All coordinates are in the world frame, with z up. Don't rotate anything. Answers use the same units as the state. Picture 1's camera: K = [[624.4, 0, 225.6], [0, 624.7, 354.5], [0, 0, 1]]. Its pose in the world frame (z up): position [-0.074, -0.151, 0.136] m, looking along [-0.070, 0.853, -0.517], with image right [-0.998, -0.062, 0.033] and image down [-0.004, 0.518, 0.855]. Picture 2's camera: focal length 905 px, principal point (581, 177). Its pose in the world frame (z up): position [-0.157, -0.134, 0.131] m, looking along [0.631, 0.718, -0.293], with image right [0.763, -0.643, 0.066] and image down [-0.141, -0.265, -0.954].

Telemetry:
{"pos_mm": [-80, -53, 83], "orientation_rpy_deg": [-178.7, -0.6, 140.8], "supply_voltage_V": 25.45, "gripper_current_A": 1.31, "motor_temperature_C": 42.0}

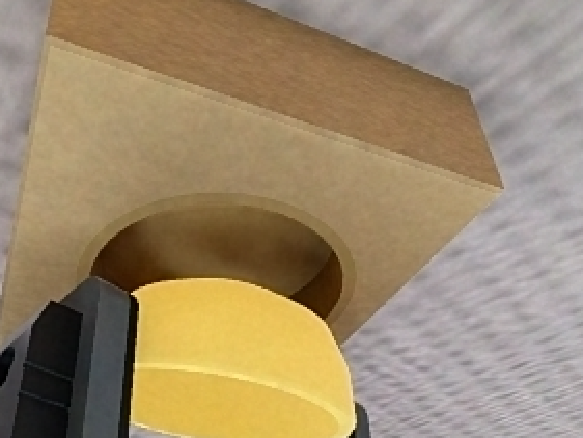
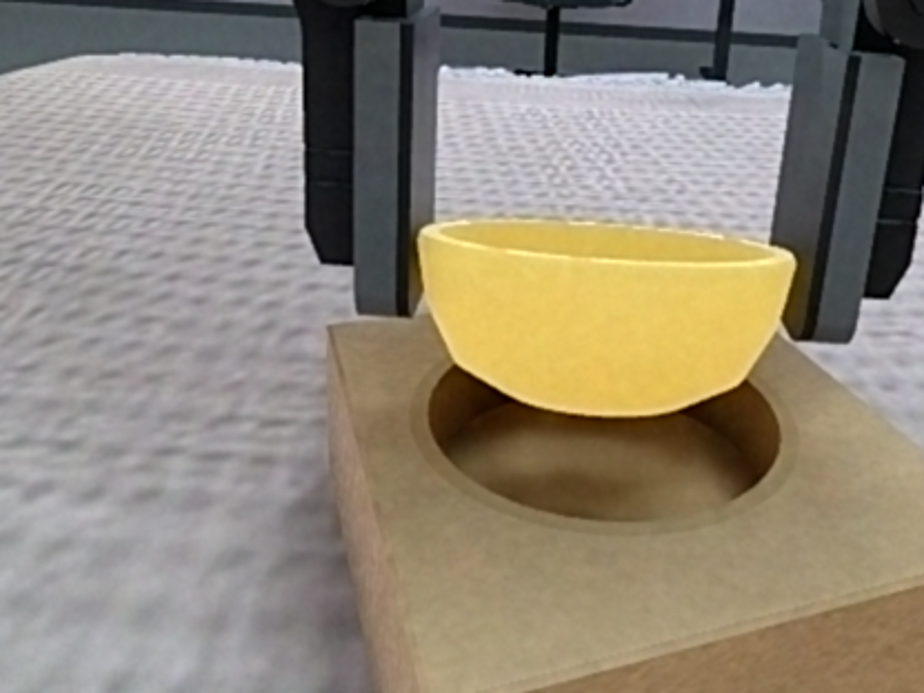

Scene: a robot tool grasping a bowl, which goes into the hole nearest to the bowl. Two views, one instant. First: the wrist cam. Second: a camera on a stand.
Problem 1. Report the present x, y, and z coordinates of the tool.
[-80, -53, 83]
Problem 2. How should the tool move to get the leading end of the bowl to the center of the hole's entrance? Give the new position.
[-78, -53, 79]
